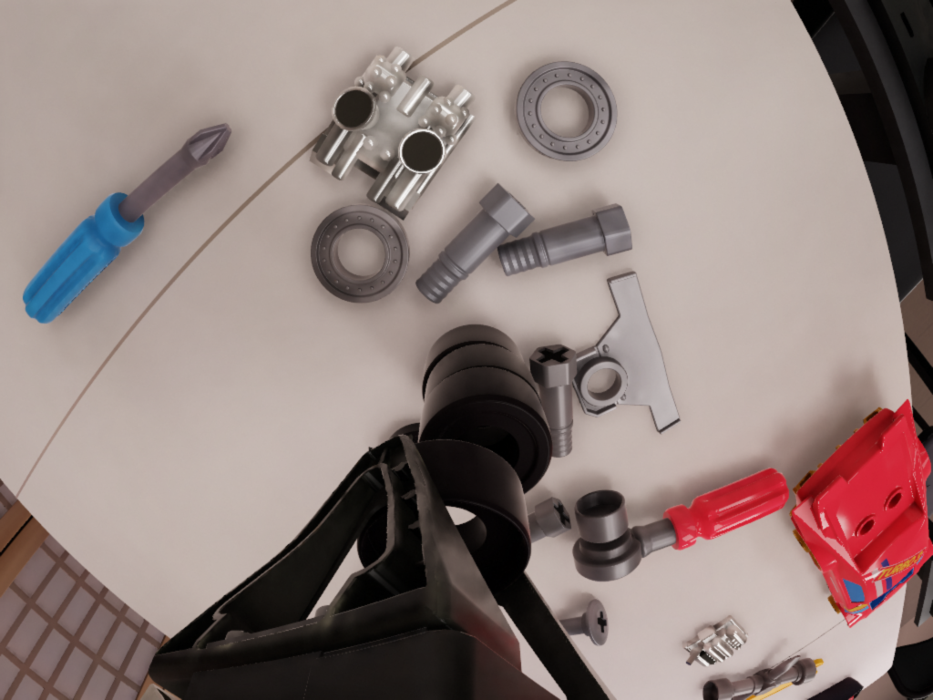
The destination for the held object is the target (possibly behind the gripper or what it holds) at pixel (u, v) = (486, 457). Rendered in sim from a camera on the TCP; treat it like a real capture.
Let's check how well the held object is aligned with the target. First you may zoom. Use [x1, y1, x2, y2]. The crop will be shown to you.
[250, 240, 640, 630]
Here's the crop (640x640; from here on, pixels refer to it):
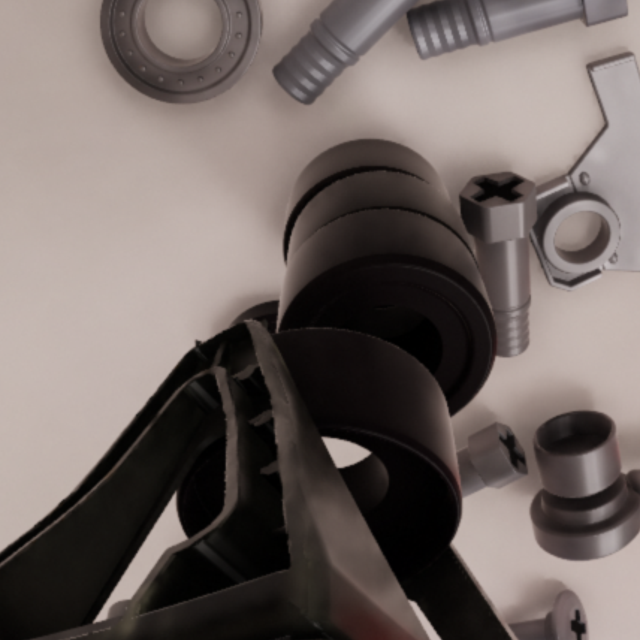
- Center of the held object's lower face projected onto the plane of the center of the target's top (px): (322, 356)
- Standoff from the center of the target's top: 20 mm
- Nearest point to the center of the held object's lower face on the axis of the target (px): (395, 421)
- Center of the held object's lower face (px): (321, 421)
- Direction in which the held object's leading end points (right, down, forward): [-0.02, -0.45, 0.89]
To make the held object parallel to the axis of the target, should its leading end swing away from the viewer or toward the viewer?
Away
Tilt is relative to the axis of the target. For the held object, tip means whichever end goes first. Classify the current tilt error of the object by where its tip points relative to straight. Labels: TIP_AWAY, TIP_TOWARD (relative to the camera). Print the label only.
TIP_TOWARD
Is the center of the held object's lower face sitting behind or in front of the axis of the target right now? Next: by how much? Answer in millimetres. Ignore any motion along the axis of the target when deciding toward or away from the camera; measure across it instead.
1 mm in front
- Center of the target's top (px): (388, 357)
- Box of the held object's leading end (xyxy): [196, 322, 446, 500]
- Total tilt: 4.8 degrees
